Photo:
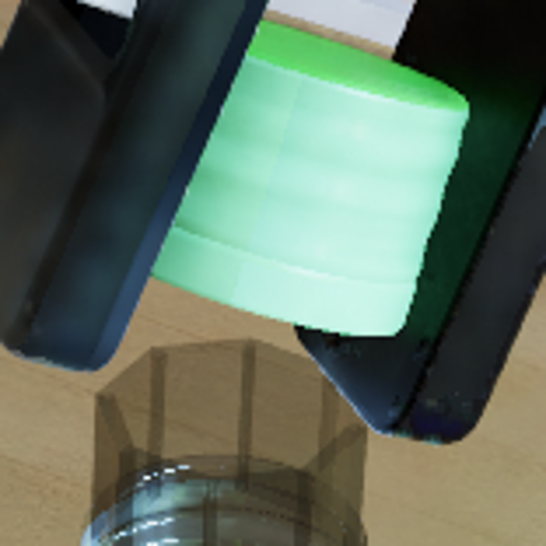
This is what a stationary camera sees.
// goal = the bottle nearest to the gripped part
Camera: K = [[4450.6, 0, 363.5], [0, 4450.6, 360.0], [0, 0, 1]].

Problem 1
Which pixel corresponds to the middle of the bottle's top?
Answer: [231, 410]

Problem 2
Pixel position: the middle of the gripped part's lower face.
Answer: [234, 277]

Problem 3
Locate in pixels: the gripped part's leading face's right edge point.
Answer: [401, 329]

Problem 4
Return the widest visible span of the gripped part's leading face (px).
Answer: 348 px

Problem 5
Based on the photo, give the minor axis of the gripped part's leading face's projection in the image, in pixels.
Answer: 54 px

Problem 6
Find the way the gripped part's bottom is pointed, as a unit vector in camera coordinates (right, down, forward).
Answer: [-0.30, 0.94, 0.16]

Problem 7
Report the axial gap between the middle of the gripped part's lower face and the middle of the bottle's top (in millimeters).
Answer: 12 mm

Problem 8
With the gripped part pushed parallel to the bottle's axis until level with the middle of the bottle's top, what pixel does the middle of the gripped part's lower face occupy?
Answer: [227, 411]

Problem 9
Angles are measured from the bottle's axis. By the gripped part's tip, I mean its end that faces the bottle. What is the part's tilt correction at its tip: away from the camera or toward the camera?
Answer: The tip needs 23° away from the camera.

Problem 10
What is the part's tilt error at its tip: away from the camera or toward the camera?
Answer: The tip is off by 23° toward the camera.

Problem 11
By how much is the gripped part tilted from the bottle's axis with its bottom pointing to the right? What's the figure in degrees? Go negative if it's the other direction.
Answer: -14
